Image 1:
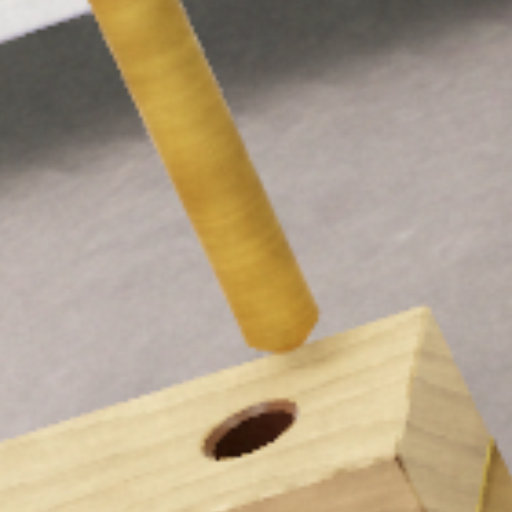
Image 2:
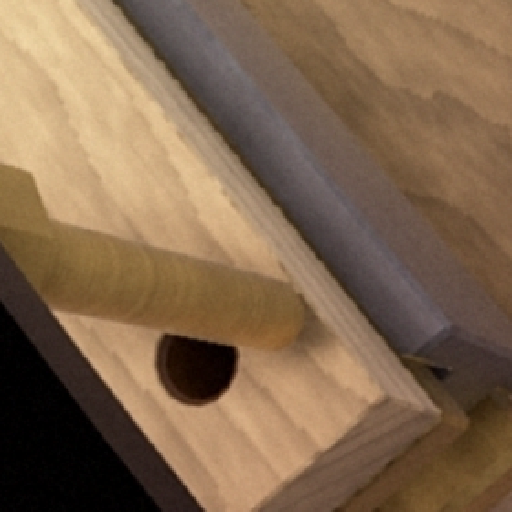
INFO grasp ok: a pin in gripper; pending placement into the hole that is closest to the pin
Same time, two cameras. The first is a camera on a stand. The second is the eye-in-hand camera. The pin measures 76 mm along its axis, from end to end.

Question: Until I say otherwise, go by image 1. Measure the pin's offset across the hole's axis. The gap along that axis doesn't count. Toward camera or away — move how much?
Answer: 7 mm toward the camera.

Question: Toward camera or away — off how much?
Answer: 7 mm away from the camera.

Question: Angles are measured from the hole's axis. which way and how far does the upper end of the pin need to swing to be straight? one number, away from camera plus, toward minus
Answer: +3°

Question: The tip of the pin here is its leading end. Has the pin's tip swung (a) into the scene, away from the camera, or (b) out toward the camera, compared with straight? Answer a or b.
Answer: a

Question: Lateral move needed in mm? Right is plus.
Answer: -5 mm

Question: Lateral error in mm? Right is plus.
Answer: 5 mm
